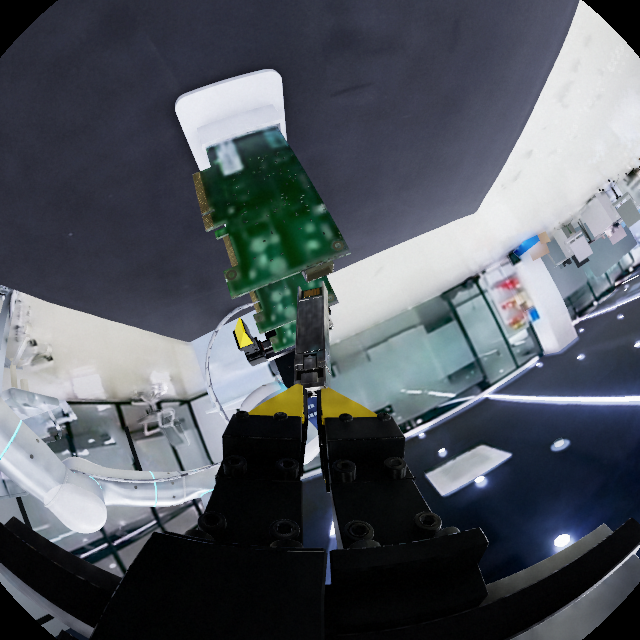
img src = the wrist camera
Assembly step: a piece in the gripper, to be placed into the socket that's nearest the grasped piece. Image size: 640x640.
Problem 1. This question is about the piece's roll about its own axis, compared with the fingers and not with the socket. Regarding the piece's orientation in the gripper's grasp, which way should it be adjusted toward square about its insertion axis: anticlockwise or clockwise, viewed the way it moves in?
Clockwise

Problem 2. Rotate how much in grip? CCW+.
-19°

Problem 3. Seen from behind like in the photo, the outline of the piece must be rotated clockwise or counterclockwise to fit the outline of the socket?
clockwise

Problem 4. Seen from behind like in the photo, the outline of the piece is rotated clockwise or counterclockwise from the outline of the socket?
counterclockwise

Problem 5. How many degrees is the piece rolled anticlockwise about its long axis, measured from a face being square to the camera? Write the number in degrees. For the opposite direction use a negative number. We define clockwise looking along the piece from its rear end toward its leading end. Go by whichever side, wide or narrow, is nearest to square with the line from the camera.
+17

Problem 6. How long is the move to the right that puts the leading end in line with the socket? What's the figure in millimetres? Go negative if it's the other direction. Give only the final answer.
+6.4

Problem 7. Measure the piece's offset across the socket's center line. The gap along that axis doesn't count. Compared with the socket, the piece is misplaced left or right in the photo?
Left

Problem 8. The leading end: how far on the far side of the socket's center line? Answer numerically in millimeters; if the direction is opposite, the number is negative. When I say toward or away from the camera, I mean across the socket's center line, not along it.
+3.2

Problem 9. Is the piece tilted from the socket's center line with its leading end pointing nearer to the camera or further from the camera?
Further

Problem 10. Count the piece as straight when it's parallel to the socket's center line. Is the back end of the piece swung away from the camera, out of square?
No

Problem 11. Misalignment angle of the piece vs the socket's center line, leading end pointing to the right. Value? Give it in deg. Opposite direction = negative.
+17

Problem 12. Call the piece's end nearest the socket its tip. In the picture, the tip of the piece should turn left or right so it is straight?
left
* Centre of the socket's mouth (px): [320, 273]
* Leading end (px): [312, 287]
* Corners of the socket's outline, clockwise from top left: [306, 274], [333, 264], [332, 272], [307, 282]
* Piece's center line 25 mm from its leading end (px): [312, 328]
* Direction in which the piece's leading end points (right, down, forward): [-0.01, -0.81, 0.58]
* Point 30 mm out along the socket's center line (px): [344, 326]
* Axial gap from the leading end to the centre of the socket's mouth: 4.3 mm
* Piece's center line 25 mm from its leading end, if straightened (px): [332, 331]
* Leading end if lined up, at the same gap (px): [323, 280]
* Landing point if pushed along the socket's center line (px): [309, 280]
